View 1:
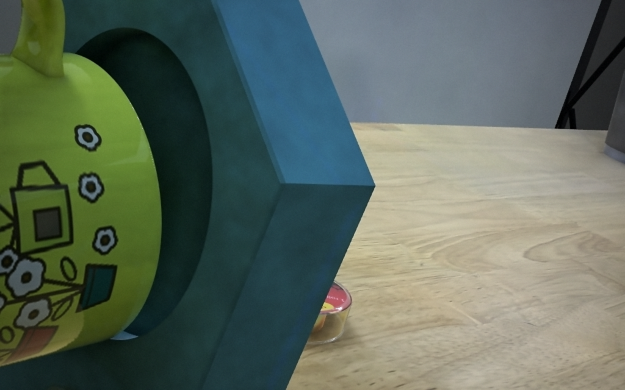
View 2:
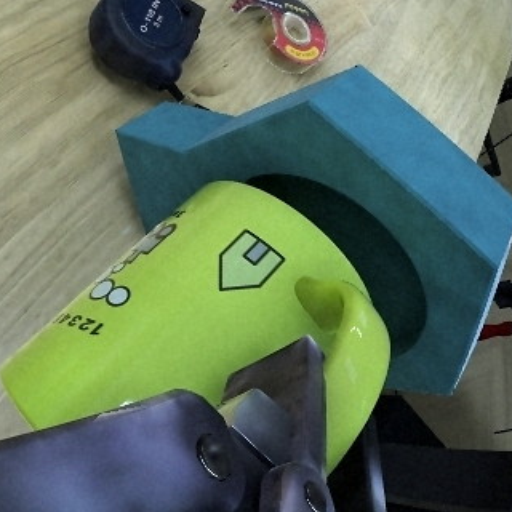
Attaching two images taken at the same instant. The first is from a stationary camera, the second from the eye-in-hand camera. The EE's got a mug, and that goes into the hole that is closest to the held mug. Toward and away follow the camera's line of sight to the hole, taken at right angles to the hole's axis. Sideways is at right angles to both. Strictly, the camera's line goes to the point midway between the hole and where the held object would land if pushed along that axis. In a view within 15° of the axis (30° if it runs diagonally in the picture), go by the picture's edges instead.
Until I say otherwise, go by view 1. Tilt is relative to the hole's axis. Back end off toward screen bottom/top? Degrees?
Toward screen bottom, 8°

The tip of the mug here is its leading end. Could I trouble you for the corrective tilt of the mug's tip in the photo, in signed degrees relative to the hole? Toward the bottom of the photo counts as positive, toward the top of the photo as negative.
+8°

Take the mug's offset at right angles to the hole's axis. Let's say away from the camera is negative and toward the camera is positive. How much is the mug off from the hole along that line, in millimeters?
-11.8 mm

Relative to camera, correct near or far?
Near

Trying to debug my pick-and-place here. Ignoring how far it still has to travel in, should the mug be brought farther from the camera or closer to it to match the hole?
Closer

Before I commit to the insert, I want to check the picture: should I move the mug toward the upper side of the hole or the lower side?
Move it toward the upper side in the picture.

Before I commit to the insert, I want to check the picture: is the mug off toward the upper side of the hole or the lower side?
It's off toward the lower side in the picture.
